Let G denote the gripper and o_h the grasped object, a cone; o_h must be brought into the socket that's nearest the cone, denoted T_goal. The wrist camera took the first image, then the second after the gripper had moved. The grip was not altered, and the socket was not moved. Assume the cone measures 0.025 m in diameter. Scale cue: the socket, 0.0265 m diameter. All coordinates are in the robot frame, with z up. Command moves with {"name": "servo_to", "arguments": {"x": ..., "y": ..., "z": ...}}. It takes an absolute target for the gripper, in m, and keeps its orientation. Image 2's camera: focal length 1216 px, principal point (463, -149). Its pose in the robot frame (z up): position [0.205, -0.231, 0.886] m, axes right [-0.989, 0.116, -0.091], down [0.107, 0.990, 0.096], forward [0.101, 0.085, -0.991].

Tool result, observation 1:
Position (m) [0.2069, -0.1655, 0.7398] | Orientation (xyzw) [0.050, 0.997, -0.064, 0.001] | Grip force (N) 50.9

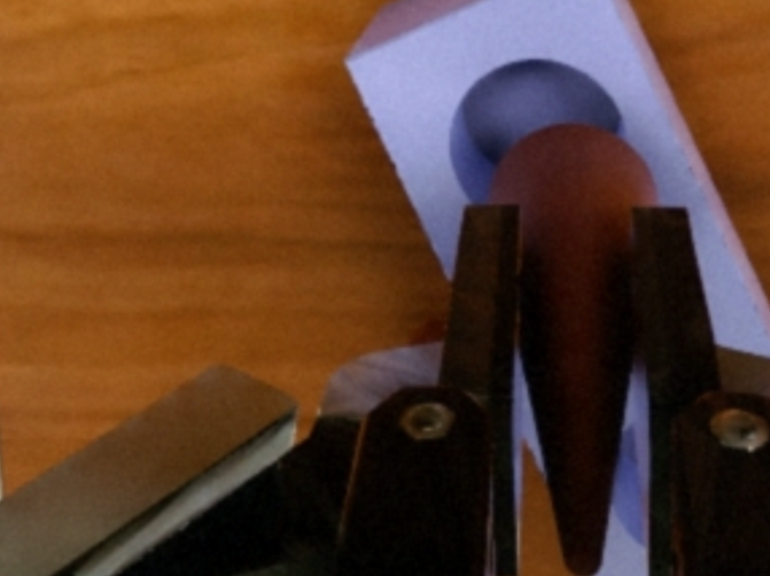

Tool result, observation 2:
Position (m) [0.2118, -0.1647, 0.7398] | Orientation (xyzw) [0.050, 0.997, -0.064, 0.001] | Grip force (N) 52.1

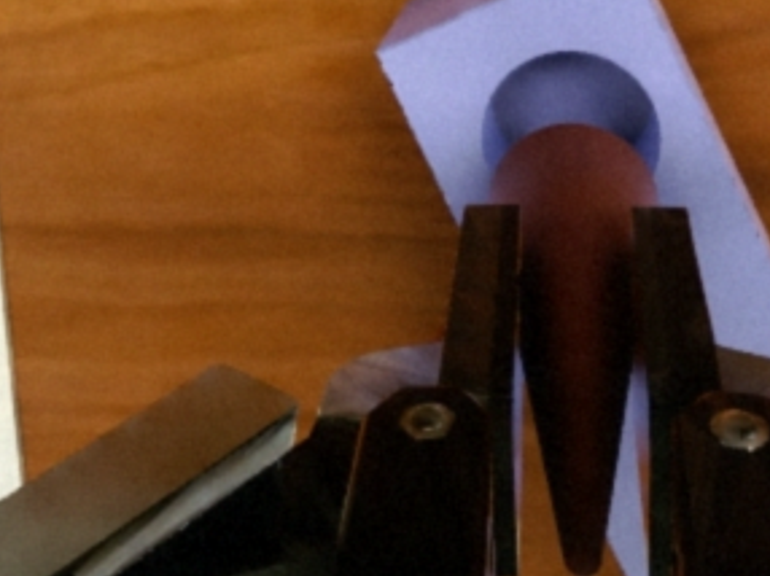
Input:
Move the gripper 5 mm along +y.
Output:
{"name": "servo_to", "arguments": {"x": 0.2118, "y": -0.1597, "z": 0.7398}}

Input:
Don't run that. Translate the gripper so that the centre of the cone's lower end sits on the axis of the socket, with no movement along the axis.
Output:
{"name": "servo_to", "arguments": {"x": 0.2112, "y": -0.1738, "z": 0.7398}}

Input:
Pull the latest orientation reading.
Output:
[0.050, 0.997, -0.064, 0.001]
